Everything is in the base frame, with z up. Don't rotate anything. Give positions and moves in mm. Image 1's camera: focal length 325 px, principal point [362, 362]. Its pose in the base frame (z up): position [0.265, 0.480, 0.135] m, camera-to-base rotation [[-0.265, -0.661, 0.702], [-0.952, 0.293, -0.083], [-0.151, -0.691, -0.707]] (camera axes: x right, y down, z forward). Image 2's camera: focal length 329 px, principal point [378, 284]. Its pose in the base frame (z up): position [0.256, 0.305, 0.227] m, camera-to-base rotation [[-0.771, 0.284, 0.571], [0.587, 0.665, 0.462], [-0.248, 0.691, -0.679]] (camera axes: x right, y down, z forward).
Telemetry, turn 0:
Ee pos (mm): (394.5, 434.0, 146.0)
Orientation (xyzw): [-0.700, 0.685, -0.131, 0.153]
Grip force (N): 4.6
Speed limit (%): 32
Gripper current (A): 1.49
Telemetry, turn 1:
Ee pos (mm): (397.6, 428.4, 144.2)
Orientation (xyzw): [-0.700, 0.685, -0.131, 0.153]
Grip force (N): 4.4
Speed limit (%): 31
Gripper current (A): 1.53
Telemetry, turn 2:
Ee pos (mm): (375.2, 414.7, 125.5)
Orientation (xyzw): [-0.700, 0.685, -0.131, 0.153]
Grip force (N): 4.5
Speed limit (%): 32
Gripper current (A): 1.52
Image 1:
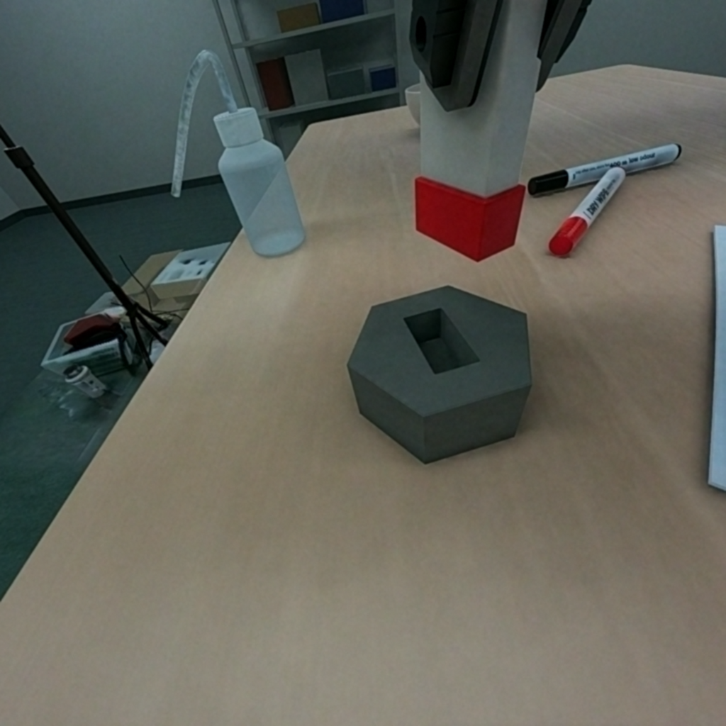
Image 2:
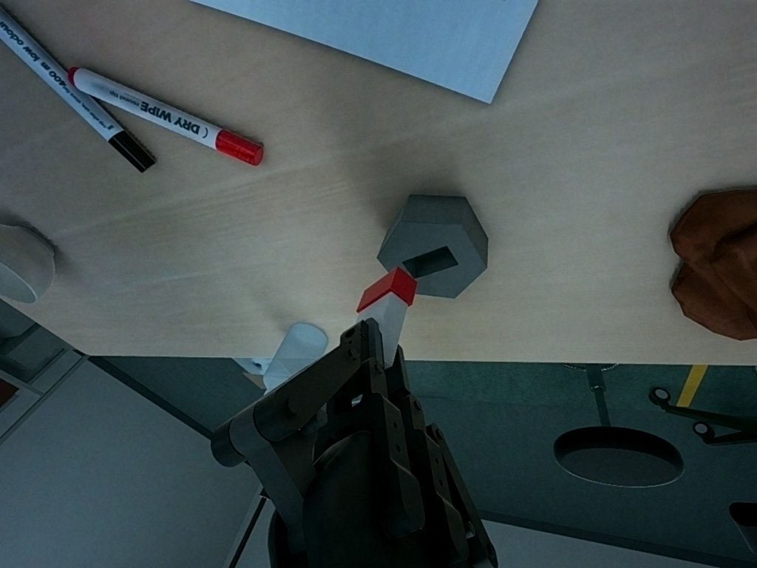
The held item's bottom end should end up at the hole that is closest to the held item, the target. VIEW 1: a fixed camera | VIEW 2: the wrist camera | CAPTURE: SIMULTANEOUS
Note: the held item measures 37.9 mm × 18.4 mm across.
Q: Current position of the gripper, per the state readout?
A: (375.2, 414.7, 125.5)
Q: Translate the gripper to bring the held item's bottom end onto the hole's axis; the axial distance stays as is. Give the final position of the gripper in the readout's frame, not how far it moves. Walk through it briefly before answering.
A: Now at (375.2, 414.7, 125.5)
Move by (-15.8, 16.8, 0.0)
x: 375.2 - 15.8 = 359.4
y: 414.7 + 16.8 = 431.5
z: 125.5 + 0.0 = 125.5
So: (359.4, 431.5, 125.5)
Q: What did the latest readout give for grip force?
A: 4.5 N
